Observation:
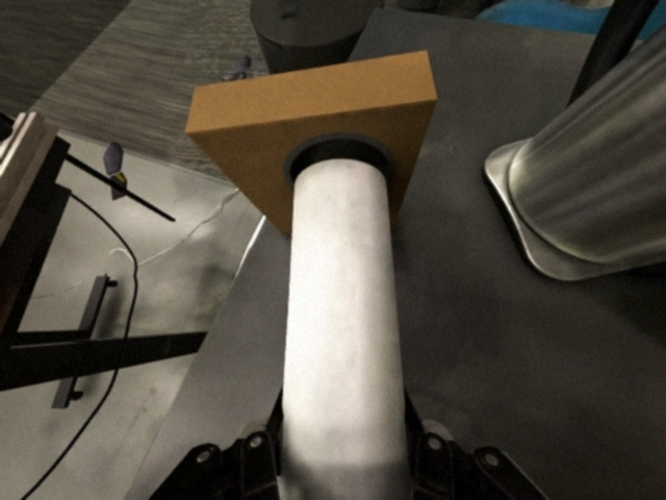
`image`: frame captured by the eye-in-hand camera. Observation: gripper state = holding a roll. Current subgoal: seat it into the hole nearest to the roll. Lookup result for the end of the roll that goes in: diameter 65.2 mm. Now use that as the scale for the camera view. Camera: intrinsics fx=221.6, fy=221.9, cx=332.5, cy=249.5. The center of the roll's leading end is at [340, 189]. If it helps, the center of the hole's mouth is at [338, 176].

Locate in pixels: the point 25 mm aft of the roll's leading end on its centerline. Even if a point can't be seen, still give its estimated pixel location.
[340, 221]
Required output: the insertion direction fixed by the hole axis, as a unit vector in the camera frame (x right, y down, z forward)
[-0.02, -0.95, 0.30]
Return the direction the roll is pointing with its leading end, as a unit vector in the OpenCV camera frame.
[0.00, -0.95, 0.30]
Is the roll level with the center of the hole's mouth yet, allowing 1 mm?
no
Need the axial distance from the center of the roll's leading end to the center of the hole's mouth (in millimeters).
8.5
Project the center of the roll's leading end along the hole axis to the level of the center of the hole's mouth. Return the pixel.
[339, 179]
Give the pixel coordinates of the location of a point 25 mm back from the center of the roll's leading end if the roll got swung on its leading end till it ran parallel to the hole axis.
[341, 221]
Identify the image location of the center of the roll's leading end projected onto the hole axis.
[339, 187]
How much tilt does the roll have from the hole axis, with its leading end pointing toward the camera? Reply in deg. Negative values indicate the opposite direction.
-0.1
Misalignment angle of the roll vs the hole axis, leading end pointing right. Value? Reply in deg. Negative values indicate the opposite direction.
+1.3
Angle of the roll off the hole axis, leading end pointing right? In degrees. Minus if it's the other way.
+1.3
